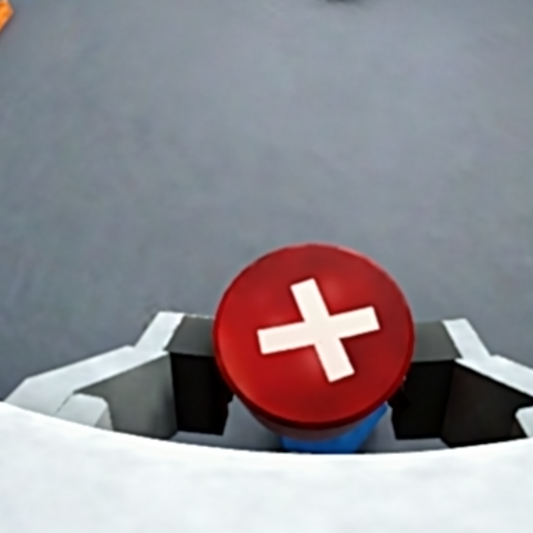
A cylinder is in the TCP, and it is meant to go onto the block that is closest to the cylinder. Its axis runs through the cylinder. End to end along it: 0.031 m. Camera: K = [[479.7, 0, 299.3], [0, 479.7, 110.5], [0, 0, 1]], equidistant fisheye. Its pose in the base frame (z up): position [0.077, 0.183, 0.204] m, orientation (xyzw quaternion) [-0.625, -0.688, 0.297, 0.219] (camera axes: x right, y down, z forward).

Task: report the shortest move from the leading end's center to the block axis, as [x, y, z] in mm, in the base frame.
[2.3, 2.6, 0.0]

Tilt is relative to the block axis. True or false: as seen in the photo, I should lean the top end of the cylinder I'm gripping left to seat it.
True

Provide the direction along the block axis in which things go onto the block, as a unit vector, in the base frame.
[0.00, 0.00, -1.00]

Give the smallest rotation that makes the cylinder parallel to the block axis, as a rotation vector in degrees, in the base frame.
[4, 0, 0]

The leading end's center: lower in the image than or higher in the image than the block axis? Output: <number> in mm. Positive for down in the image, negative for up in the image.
-2.6

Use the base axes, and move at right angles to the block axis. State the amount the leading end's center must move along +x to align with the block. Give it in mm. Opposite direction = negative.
2.3
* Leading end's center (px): (310, 371)
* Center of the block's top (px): (325, 402)
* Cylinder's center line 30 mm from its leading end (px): (314, 330)

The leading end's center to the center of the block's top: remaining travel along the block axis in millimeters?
Can't tell exactly from nearly end-on: about 27 to 41 mm. A look from the side would settle it.
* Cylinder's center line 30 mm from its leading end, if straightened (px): (300, 331)
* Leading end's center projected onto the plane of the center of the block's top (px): (316, 392)
